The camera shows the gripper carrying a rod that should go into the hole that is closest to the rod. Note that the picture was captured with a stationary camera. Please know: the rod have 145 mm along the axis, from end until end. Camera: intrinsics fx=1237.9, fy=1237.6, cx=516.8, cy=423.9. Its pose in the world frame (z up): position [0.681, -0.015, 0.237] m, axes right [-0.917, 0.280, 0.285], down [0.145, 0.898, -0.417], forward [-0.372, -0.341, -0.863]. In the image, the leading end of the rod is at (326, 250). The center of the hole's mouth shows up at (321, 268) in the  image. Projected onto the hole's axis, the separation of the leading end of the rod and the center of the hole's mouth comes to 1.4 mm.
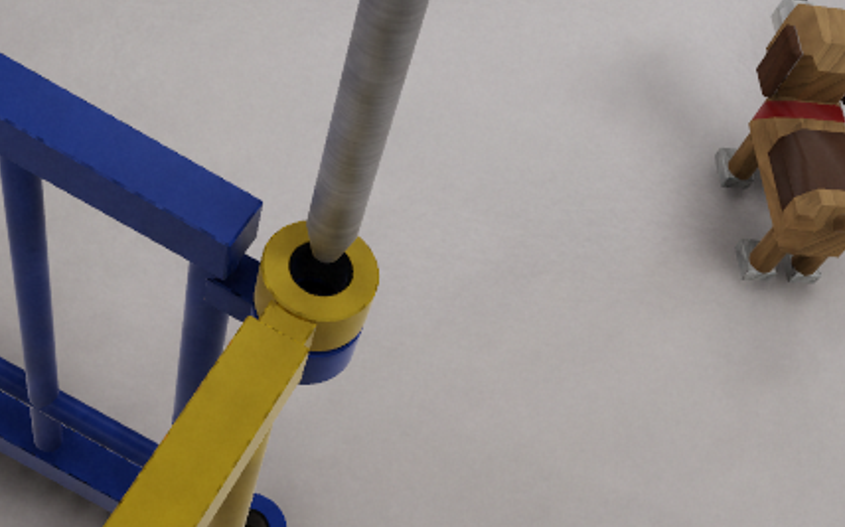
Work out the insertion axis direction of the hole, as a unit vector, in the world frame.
[0.00, 0.00, -1.00]
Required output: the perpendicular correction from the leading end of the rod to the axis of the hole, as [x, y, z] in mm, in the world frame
[0.7, 1.5, 0.0]
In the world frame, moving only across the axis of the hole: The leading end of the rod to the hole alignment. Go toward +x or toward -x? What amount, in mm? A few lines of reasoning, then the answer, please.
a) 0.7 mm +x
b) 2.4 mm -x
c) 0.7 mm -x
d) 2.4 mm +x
Move to the right ≈ 0.0 mm, along [-0.90, 0.44, 0.00]
Move further from the camera ≈ -1.6 mm, along [-0.44, -0.90, 0.00]
x: 0.0 × -0.9 + -1.6 × -0.44 = 0.7 mm
Final answer: a
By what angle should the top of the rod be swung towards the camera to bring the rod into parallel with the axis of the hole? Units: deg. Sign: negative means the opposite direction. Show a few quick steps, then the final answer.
Lower end at (326, 250)
30 mm back along its center line: (373, 77)
If it were straight, that would be at (373, 84)
The difference has a component of 6.5 px further from the camera
At about 7.93 px/mm, that's 6.5 / 7.93 = 0.8 mm
Its top leans asin(0.8 / 30) = 2° that way, so its lower end points nearer to the camera
Final answer: 2
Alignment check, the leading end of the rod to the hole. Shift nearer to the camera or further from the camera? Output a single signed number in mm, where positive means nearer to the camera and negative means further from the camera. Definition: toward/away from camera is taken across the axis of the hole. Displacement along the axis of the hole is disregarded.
1.6
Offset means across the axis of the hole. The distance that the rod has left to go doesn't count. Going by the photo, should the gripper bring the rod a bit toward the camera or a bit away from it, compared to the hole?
A bit toward the camera, 1.6 mm.
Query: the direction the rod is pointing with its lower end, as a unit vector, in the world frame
[0.01, 0.03, -1.00]
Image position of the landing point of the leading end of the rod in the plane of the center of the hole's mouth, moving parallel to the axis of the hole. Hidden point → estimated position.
(324, 257)
